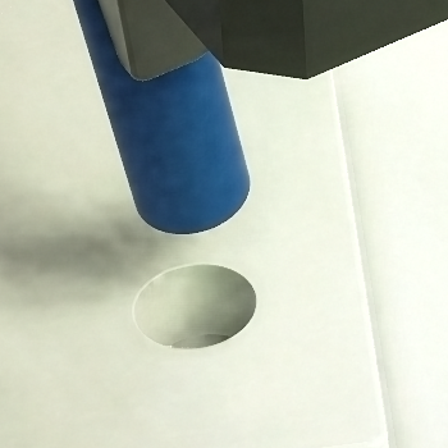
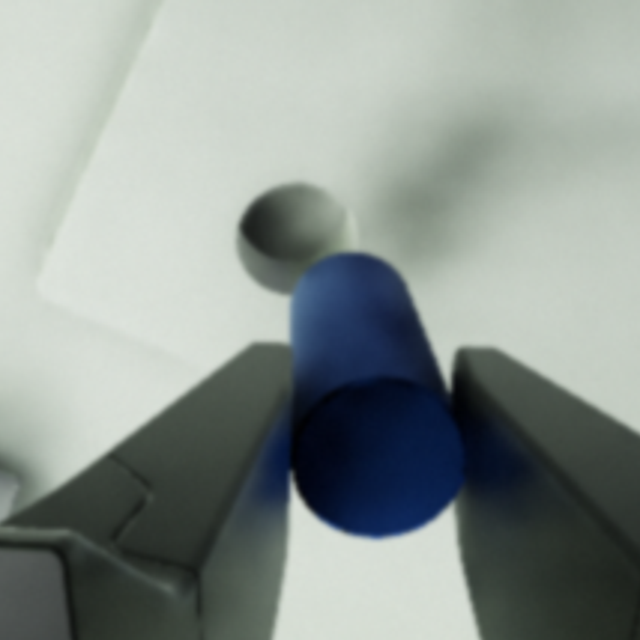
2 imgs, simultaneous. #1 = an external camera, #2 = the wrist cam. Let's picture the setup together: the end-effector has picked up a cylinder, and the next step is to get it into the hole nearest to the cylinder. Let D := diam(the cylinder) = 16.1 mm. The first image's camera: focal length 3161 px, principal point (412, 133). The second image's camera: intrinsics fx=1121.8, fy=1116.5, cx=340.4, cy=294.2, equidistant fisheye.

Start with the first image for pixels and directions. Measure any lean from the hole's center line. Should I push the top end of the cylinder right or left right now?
Right
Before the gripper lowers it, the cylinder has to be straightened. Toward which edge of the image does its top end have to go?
Right
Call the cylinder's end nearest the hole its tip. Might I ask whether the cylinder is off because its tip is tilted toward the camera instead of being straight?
No
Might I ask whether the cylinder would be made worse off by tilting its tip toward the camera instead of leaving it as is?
No
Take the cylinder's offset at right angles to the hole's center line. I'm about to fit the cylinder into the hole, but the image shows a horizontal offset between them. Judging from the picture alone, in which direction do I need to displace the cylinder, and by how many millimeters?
Left, 1.9 mm.
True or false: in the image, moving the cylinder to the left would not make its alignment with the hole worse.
True
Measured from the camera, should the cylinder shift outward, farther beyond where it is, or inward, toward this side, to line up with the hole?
Inward
